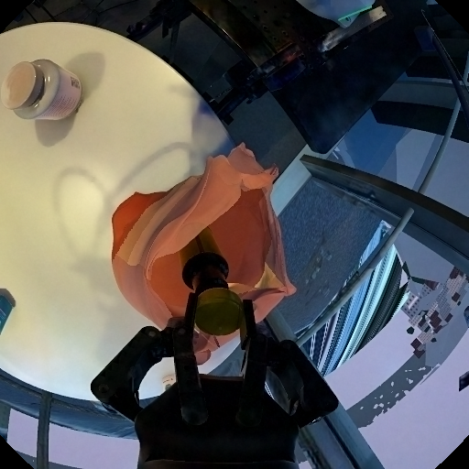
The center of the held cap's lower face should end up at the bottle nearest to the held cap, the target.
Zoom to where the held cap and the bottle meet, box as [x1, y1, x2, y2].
[170, 240, 270, 340]
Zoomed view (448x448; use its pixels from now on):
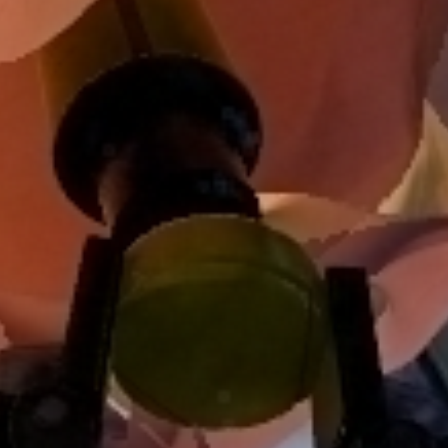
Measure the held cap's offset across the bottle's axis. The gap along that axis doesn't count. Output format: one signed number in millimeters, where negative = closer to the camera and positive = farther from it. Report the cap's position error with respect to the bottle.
-4.4
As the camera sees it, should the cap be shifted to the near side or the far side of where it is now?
the far side
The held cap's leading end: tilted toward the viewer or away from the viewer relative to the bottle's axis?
away
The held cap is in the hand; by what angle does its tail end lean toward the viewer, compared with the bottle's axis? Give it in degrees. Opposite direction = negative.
10
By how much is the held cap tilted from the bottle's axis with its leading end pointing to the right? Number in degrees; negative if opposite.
13
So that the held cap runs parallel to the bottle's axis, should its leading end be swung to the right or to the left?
left
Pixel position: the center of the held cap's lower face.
x=217, y=298
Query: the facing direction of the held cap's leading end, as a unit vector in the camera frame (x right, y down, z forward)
[-0.06, -0.36, 0.93]
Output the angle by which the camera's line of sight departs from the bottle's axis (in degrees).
45°
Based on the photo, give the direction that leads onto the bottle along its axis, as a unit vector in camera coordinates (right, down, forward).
[-0.31, -0.46, 0.83]
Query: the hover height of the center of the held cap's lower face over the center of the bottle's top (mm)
24.8 mm
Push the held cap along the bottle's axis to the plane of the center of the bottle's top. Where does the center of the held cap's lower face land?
x=186, y=214
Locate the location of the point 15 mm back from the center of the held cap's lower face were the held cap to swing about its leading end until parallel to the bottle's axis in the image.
x=239, y=357
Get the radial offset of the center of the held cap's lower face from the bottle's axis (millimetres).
4.5 mm
